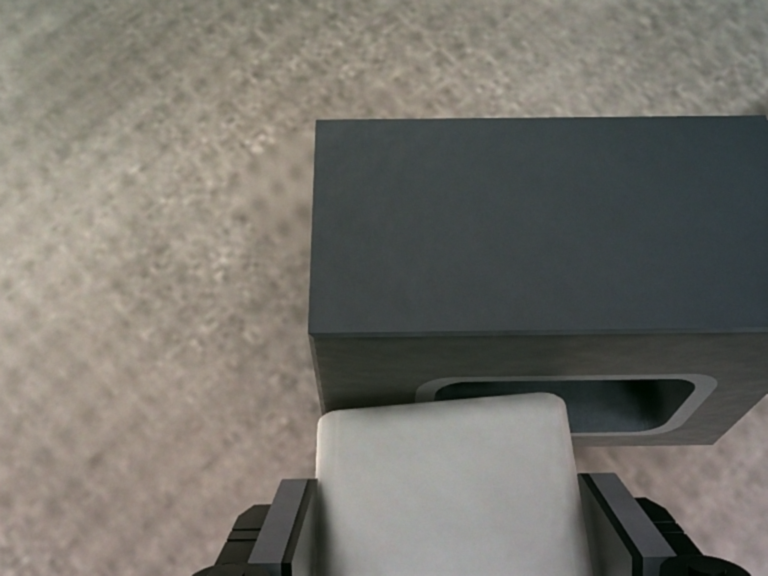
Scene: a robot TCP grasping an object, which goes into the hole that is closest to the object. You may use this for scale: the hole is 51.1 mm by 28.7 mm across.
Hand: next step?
Swing the object's rear end 5 degrees away from the camera, pivoting on its leading end. Turn it 10 degrees clockwise, as seen from its rear end. Move the object 23.6 mm right and 1.0 mm toward the camera. Then push it straight in.
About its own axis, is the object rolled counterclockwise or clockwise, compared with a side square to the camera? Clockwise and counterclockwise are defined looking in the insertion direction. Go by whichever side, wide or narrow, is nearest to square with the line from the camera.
Counterclockwise
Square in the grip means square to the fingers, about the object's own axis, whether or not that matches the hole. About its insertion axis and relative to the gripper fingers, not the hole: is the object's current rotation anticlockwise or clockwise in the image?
anticlockwise
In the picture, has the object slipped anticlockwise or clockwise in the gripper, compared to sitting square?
anticlockwise
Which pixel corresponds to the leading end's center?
(443, 429)
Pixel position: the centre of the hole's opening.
(556, 408)
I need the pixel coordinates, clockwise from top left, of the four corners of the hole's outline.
(436, 382), (704, 378), (659, 431), (428, 435)
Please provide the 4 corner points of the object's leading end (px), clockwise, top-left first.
(311, 410), (565, 388), (563, 447), (340, 464)
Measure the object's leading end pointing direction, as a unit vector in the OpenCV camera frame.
[-0.01, -0.81, 0.58]
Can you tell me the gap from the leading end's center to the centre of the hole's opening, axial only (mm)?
2.4
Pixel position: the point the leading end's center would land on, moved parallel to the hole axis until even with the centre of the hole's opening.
(442, 419)
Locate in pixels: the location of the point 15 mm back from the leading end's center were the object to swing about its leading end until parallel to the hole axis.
(447, 501)
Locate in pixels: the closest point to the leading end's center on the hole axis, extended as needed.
(558, 419)
